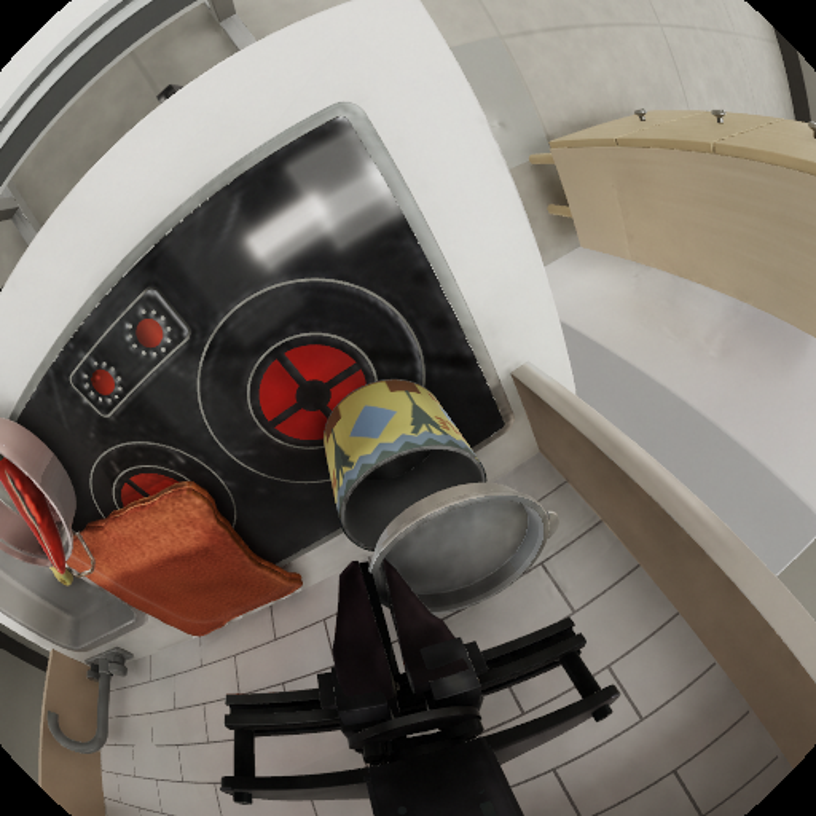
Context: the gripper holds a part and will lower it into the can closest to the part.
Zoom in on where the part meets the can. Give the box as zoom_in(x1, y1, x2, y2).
zoom_in(270, 320, 580, 630)
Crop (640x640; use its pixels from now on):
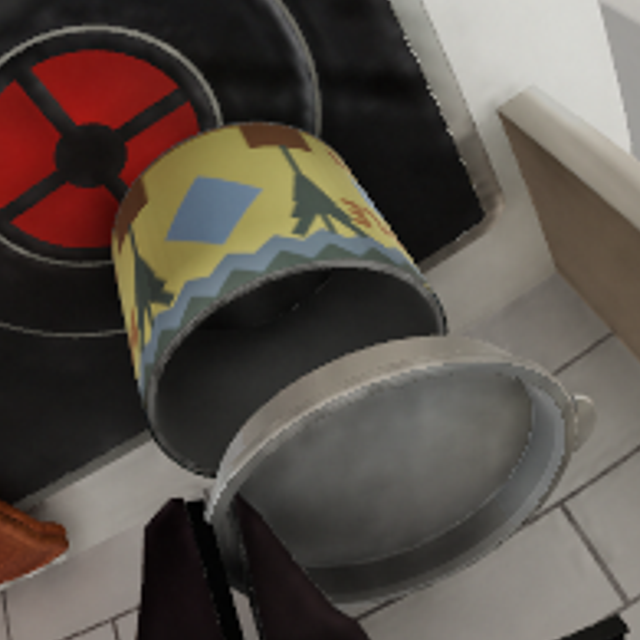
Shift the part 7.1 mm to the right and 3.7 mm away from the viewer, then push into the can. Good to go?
No. That move goes the wrong way. Tilt the part's back end 2 degrees to the right and 5 degrees away from the viewer, pivoting on its leading end. Move the part 7.1 mm to the left and 3.7 mm away from the viewer. Then slide it straight in.
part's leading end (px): (383, 464)
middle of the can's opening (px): (303, 386)
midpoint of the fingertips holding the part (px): (222, 543)
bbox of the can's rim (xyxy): [156, 268, 437, 477]
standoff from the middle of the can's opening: 26.3 mm
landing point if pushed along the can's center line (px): (331, 360)
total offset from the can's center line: 8.0 mm
